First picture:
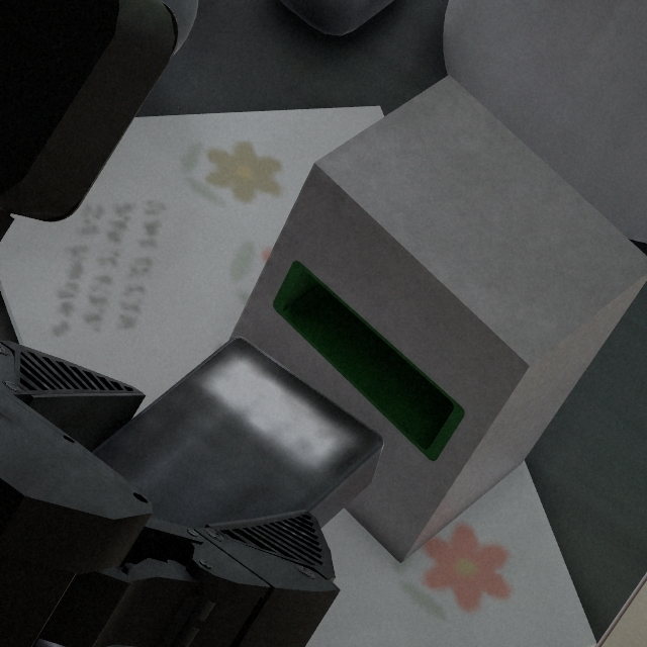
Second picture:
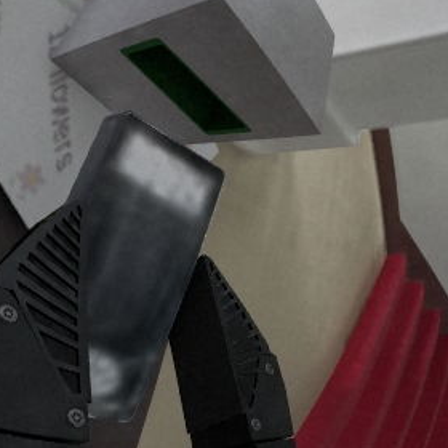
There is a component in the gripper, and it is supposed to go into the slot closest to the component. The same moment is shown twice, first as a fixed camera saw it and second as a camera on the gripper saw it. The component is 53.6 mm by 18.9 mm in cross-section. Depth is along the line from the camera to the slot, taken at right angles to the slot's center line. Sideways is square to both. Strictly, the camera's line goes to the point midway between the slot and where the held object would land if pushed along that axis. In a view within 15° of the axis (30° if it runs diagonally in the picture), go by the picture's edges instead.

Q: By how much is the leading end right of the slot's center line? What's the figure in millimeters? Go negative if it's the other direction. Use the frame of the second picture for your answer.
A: -0.1

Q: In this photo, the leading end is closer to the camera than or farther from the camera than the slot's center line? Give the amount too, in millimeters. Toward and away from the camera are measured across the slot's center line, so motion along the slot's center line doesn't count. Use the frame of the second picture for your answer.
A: farther, 0.5 mm
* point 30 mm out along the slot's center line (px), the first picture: (296,409)
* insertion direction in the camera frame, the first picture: [0.65, -0.46, 0.61]
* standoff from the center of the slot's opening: 25.3 mm
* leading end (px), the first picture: (307,402)
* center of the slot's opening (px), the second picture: (189,92)
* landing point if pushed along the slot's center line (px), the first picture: (366,359)

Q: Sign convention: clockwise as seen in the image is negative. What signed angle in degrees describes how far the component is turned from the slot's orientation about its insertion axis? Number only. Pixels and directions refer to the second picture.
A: 8

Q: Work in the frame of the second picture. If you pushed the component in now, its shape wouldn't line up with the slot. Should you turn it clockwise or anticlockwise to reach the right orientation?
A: Turn it clockwise.
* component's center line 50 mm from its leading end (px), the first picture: (187,505)

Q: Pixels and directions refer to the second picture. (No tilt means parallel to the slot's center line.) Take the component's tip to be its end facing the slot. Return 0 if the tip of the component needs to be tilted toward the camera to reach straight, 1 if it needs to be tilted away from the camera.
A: 1

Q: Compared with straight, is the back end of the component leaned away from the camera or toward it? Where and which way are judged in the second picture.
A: Away from the camera
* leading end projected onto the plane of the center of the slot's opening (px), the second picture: (188,93)
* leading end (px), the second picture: (169,143)
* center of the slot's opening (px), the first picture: (366,357)

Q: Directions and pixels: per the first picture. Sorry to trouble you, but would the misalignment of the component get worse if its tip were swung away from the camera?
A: No
